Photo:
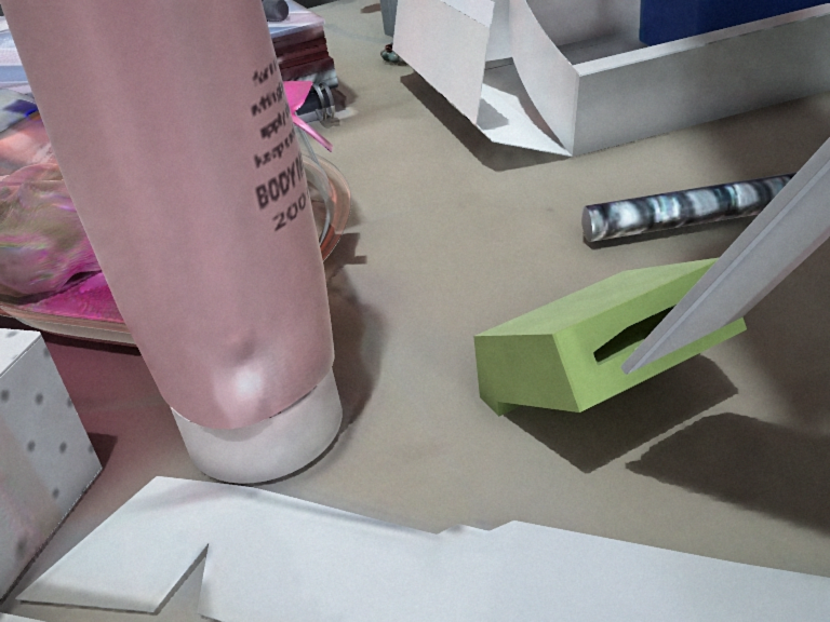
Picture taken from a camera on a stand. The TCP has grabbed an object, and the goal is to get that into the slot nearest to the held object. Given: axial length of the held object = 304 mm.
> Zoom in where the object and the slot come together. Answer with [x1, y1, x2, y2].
[380, 140, 830, 590]
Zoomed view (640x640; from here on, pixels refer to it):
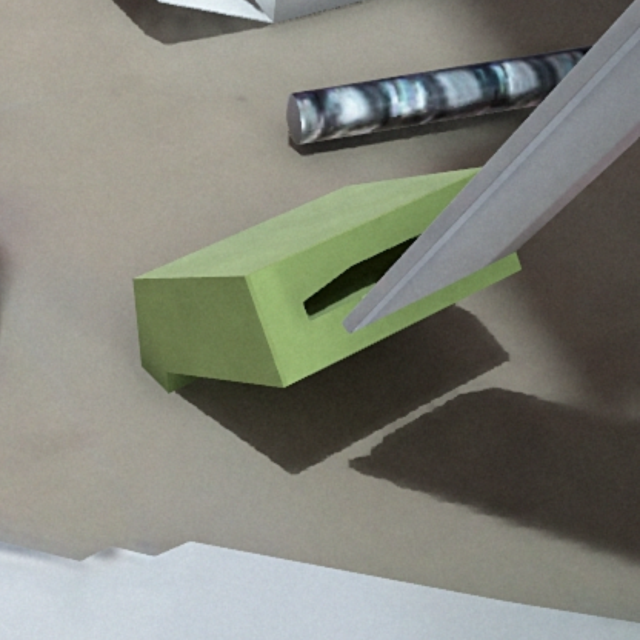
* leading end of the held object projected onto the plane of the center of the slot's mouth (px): (382, 283)
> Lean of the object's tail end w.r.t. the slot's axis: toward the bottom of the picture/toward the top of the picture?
up
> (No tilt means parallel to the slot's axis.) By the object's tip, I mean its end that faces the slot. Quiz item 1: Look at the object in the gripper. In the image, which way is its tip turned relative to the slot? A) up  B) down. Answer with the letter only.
B
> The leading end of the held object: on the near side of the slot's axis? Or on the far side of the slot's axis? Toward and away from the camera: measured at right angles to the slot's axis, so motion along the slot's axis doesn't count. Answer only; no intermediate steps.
near side
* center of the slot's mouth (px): (390, 265)
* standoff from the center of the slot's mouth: 10 mm
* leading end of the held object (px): (427, 282)
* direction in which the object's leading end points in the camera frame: [-0.17, 0.47, 0.87]
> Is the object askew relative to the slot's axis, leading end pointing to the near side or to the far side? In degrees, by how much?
far side, 10 degrees
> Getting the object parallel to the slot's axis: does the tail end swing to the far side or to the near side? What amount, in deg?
far side, 10 degrees
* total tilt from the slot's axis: 27 degrees
